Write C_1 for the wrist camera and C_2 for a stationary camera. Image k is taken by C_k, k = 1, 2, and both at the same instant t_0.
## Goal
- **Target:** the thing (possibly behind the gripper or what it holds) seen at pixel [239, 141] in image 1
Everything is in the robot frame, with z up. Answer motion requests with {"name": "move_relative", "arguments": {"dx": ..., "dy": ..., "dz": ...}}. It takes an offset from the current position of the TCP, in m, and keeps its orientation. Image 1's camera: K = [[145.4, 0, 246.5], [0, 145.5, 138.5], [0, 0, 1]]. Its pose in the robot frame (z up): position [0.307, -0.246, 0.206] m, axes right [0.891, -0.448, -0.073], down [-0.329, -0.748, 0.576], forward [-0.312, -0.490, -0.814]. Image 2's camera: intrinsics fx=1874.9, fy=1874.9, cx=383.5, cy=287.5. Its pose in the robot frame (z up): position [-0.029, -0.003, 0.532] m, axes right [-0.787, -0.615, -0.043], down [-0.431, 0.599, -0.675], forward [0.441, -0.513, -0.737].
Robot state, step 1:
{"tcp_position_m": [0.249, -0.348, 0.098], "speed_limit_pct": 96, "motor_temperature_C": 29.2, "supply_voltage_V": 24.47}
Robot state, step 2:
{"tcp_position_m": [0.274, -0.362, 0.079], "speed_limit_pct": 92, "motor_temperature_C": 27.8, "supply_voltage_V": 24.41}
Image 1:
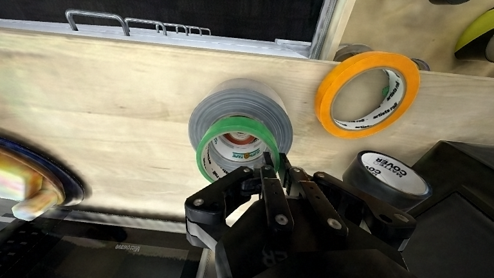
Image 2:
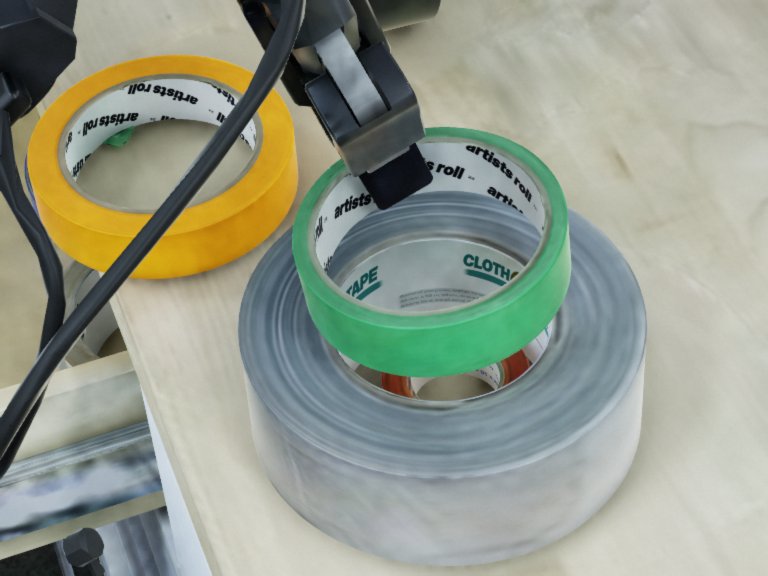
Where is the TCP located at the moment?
[0.274, -0.362, 0.079]

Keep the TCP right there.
{"name": "move_relative", "arguments": {"dx": 0.000, "dy": 0.000, "dz": 0.000}}

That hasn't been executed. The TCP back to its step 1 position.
{"name": "move_relative", "arguments": {"dx": -0.025, "dy": 0.014, "dz": 0.019}}

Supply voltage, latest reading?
24.41 V
